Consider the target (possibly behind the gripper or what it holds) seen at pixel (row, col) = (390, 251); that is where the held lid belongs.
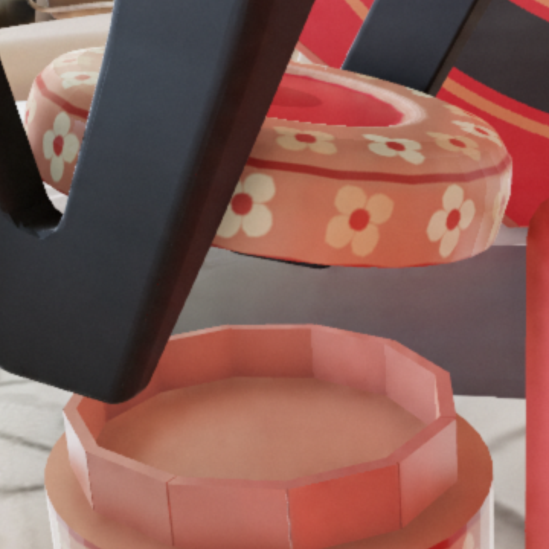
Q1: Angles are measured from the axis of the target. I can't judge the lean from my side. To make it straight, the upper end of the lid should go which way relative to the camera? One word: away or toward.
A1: away
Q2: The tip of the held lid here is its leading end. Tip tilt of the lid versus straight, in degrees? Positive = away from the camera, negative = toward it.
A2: +3.4°
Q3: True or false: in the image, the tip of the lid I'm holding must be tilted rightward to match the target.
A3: True
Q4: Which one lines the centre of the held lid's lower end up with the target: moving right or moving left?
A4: Left
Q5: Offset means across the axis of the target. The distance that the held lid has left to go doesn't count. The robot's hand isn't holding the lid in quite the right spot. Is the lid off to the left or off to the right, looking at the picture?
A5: It's off to the right.
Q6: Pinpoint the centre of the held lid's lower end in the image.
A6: [250, 174]
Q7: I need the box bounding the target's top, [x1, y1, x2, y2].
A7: [65, 322, 454, 489]
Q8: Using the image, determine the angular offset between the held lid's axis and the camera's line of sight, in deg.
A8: 74.8
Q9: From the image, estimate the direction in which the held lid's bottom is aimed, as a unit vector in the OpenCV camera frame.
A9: [-0.12, 0.92, 0.37]
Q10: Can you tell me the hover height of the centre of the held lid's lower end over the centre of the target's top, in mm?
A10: 22.7
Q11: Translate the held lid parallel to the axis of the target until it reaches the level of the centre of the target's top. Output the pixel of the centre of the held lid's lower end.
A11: [266, 387]
